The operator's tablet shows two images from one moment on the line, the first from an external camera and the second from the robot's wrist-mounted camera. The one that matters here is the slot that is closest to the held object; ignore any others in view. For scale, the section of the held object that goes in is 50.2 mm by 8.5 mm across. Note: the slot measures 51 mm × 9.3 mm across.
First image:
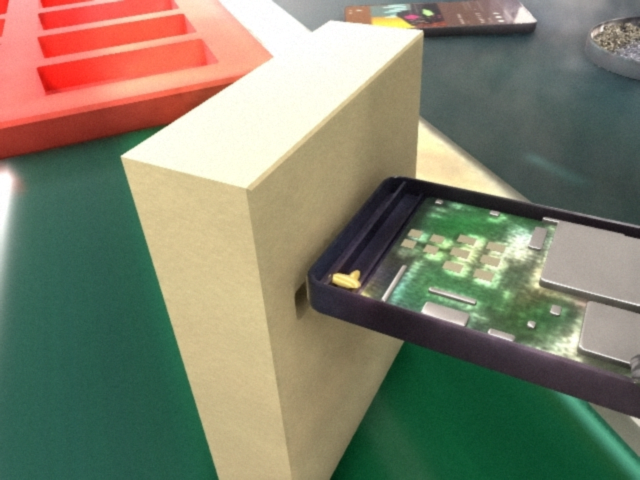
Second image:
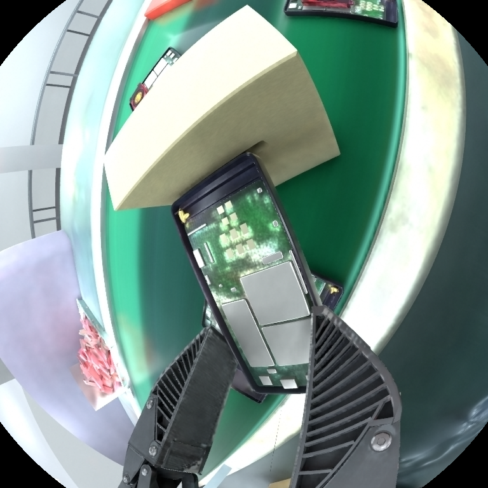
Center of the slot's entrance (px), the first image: (345, 245)
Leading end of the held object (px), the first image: (349, 233)
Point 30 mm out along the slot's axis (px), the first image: (460, 277)
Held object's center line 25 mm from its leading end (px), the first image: (450, 259)
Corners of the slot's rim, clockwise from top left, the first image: (384, 181), (384, 208), (297, 323), (294, 294)
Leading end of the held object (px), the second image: (208, 180)
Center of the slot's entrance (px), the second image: (221, 171)
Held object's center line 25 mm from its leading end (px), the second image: (230, 231)
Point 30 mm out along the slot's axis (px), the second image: (246, 231)
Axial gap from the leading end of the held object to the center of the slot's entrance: 3.0 mm
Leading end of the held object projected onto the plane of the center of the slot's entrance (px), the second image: (206, 174)
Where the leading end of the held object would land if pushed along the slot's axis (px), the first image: (338, 230)
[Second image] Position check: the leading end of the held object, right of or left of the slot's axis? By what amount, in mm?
6.8 mm left
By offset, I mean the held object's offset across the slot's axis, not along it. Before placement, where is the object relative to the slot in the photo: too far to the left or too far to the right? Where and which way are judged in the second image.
It's too far to the left.
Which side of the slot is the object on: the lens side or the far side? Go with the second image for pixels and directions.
the lens side
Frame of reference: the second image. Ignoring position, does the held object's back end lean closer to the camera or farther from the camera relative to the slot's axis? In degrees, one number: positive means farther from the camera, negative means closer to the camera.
0
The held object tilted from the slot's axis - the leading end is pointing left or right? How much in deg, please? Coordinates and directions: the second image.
1° left
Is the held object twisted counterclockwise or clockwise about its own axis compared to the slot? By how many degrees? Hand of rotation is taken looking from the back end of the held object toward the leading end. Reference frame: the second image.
2° clockwise
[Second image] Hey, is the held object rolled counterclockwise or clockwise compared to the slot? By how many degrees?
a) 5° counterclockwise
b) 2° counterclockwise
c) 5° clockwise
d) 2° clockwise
d
